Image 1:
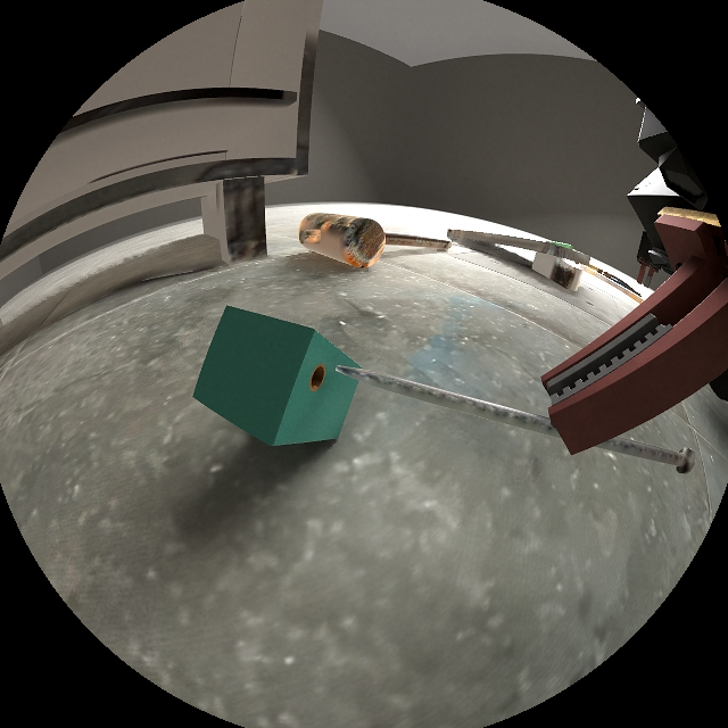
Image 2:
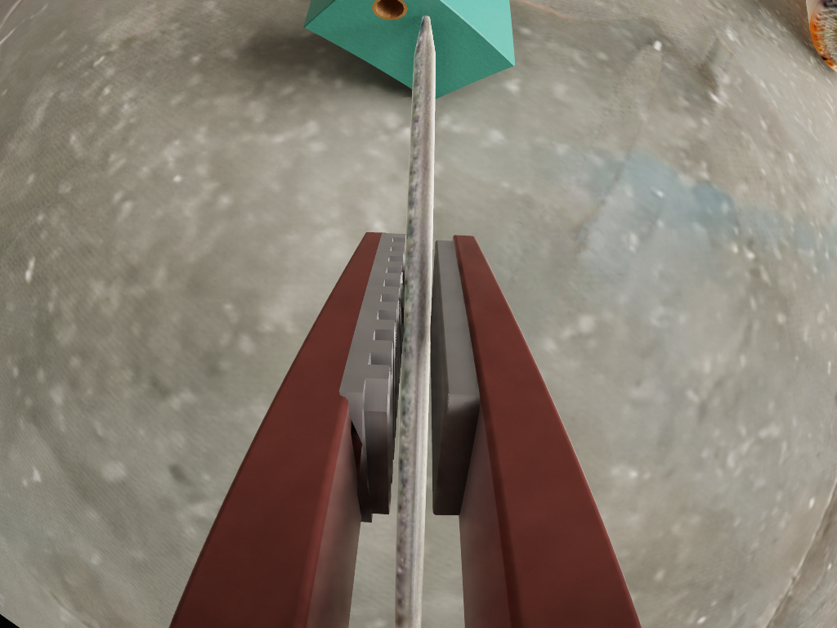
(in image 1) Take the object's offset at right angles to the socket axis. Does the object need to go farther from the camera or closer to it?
Closer to the camera, by 8.3 mm.

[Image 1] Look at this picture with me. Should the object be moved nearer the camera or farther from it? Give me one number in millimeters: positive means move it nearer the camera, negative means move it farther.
+8.3 mm

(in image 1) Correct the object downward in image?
Yes

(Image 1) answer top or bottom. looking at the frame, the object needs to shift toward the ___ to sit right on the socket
bottom

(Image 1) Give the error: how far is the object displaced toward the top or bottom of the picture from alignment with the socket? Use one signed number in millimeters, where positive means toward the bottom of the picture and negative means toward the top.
-5.0 mm

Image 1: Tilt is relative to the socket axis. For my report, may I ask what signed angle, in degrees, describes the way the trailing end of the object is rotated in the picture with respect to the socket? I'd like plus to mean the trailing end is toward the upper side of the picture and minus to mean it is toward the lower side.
+2.3°

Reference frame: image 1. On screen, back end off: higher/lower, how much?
Higher, 2.3°

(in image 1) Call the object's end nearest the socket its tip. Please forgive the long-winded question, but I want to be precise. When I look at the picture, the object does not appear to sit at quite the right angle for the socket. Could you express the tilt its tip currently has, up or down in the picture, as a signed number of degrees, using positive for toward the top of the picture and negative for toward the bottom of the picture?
-2.3°
